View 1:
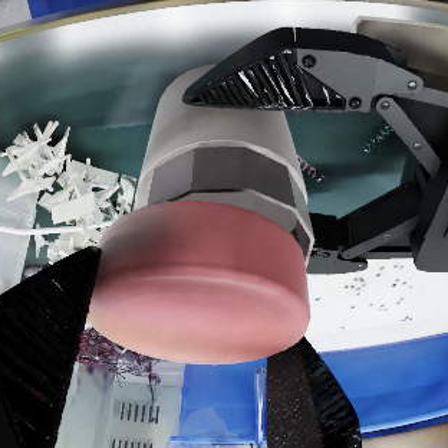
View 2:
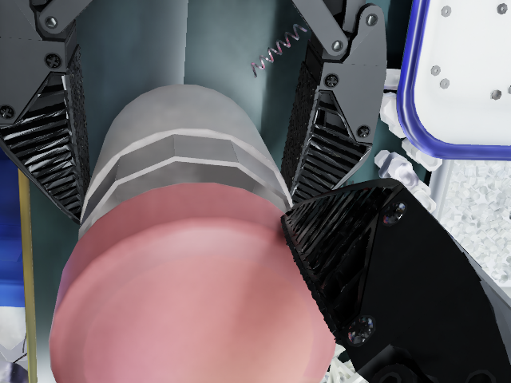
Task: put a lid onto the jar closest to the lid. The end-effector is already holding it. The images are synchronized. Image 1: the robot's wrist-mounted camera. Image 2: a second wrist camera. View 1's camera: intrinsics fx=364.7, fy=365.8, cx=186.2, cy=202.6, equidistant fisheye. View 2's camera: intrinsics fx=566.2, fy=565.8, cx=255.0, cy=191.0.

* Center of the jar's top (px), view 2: (193, 265)
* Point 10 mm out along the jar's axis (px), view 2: (194, 281)
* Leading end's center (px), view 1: (199, 269)
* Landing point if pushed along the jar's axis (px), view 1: (200, 258)

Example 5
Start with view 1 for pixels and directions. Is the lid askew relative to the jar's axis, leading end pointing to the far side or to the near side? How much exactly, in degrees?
Near side, 4°

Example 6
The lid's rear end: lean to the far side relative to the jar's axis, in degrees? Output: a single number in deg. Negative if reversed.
4
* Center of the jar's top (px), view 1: (221, 257)
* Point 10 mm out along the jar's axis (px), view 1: (221, 278)
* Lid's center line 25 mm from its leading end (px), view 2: (201, 349)
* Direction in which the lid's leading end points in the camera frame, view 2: [-0.20, -0.41, 0.89]
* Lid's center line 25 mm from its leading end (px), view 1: (194, 329)
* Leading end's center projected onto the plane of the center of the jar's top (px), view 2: (192, 288)

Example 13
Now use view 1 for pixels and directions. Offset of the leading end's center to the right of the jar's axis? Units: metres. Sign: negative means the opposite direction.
-0.0084

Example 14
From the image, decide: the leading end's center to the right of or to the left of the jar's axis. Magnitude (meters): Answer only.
Left, 0.0084 m

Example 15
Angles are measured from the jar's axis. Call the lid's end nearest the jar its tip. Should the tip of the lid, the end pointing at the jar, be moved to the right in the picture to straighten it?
No

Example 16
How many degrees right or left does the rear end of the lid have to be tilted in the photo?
2° right.
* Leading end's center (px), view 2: (192, 297)

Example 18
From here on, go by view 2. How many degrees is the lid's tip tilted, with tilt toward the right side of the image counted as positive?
-4°

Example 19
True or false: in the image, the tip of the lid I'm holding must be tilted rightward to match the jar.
True
